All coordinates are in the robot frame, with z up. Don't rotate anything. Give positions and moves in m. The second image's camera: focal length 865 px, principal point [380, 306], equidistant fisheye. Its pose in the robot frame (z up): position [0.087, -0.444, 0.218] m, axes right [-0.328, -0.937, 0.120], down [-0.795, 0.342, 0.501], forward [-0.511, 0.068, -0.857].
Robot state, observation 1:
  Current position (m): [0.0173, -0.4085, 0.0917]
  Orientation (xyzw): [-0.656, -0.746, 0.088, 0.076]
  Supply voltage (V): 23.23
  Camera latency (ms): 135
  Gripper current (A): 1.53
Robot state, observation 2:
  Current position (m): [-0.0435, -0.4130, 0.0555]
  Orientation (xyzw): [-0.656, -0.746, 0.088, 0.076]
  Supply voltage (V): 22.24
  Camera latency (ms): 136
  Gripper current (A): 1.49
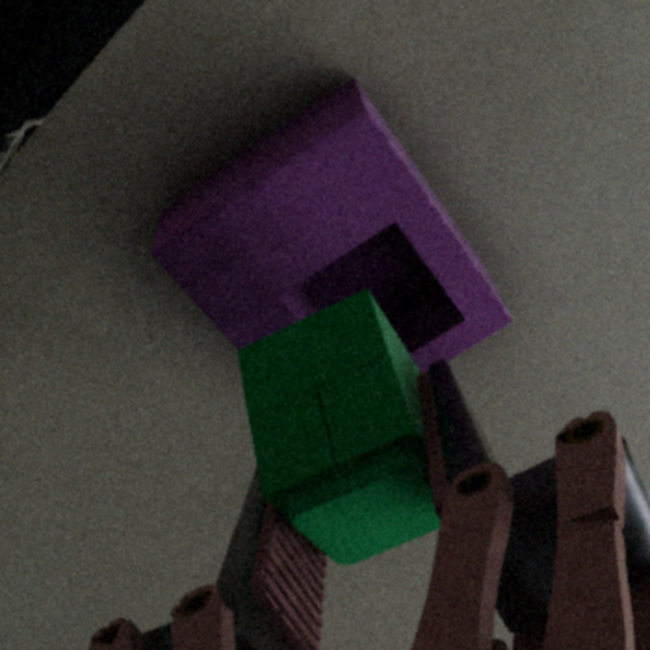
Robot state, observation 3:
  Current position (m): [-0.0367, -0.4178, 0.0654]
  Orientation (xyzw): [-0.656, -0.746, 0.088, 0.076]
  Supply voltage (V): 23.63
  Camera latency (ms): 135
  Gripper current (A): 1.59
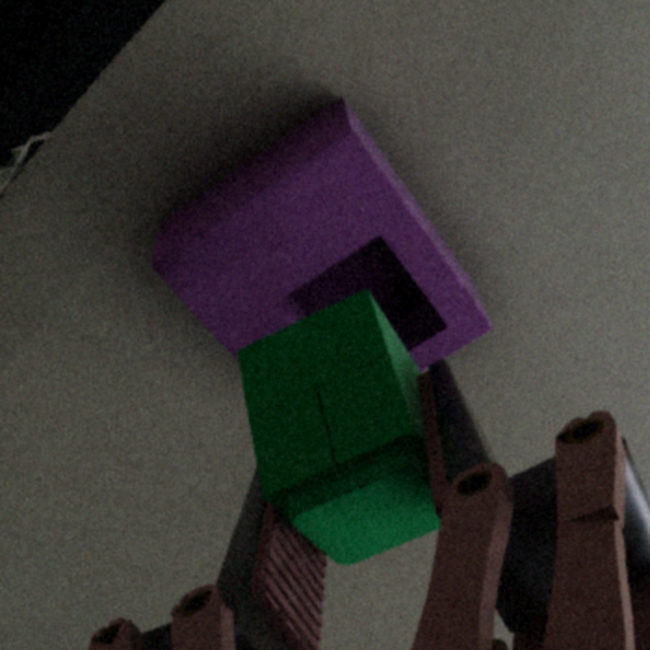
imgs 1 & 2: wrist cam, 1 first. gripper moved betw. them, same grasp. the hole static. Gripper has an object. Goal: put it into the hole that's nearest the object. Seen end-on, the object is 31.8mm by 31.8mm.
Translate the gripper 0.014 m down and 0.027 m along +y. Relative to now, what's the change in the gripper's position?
[0.0000, 0.0270, -0.0140]

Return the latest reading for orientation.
[-0.656, -0.746, 0.088, 0.076]

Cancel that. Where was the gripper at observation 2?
[-0.0435, -0.4130, 0.0555]
